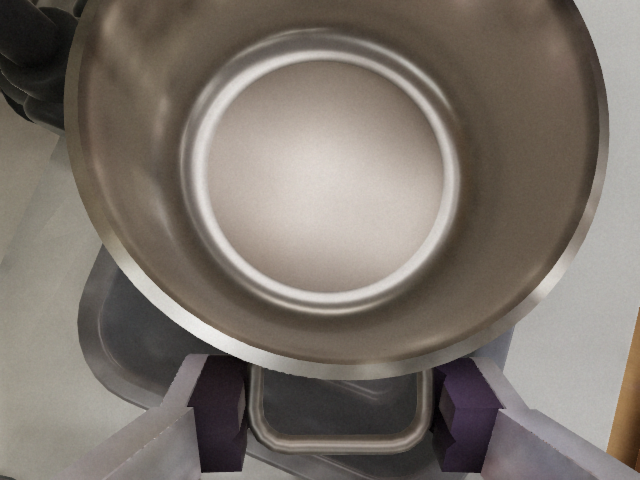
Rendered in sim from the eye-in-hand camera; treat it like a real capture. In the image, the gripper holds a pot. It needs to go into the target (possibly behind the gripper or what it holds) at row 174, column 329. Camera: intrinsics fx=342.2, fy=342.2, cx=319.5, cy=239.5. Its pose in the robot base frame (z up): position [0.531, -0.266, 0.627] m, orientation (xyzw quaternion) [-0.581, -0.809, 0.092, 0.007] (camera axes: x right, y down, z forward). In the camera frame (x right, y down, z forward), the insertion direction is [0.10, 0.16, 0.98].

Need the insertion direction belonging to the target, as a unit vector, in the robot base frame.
[0.00, 0.00, -1.00]
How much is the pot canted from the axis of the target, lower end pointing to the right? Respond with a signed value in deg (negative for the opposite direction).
-9
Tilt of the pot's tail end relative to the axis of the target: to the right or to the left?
right
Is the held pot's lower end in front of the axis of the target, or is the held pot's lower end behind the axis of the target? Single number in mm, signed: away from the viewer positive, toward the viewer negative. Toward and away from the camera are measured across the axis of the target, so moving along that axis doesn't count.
-8
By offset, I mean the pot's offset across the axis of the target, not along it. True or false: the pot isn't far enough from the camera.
True
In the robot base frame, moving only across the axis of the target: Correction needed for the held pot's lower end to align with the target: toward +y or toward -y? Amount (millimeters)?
-y, 3 mm
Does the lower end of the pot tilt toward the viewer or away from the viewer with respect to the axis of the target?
away
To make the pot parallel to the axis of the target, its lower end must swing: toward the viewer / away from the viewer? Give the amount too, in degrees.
toward, 4 degrees
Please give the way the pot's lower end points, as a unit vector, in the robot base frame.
[0.02, -0.18, -0.98]
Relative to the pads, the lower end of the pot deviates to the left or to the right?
left
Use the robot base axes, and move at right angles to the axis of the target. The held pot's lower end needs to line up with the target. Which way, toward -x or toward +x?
-x
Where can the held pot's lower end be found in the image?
(327, 172)
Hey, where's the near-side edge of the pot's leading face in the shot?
(353, 308)
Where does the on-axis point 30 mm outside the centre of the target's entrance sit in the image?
(323, 146)
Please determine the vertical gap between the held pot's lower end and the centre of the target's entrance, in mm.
23 mm
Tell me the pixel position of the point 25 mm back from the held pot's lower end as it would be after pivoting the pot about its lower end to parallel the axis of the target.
(322, 144)
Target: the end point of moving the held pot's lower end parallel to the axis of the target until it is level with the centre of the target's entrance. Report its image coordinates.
(331, 190)
